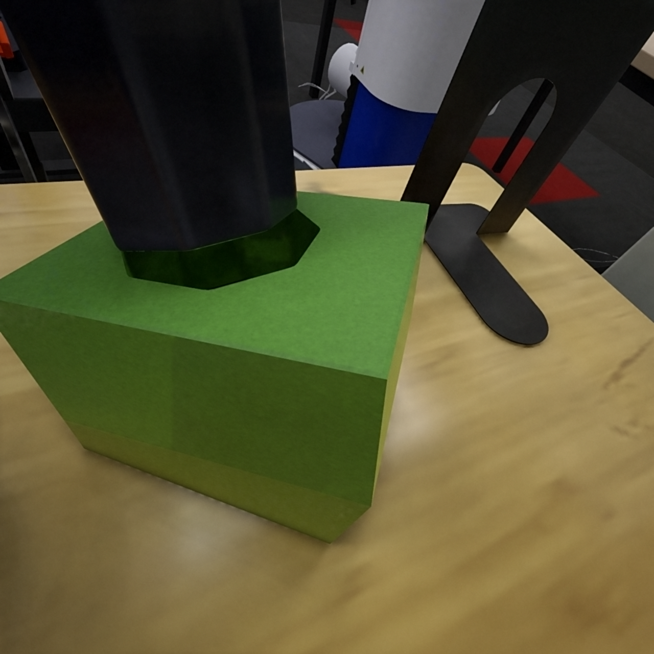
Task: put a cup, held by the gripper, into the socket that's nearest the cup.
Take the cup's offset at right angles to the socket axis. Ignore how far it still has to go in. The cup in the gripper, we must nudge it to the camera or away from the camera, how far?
Away from the camera, 2 mm.
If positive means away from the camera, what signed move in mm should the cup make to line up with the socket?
+2 mm
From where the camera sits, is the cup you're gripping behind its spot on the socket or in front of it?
In front
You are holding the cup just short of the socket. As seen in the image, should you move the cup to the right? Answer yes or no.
Yes
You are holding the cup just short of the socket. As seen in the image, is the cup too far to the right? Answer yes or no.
No
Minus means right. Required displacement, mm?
-3 mm
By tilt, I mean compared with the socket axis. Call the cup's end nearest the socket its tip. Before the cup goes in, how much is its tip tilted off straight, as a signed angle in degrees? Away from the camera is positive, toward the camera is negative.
-10°
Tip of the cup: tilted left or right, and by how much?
Right by 3°
